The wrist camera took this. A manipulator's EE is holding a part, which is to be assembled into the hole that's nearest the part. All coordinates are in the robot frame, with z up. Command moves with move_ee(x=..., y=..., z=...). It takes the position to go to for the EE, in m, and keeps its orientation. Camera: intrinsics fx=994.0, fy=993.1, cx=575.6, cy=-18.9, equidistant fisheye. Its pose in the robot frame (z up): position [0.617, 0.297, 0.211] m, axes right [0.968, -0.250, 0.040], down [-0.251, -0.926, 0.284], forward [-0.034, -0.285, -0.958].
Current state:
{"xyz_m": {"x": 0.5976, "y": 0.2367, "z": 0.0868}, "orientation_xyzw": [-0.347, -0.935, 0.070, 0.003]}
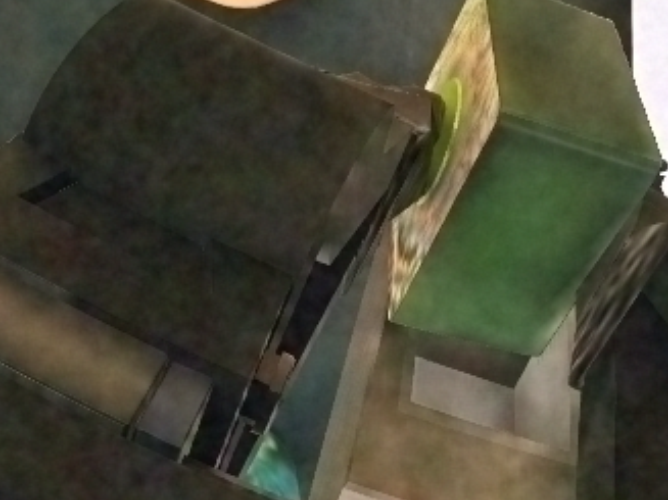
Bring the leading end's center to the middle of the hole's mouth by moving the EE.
move_ee(x=0.6002, y=0.2240, z=0.0934)
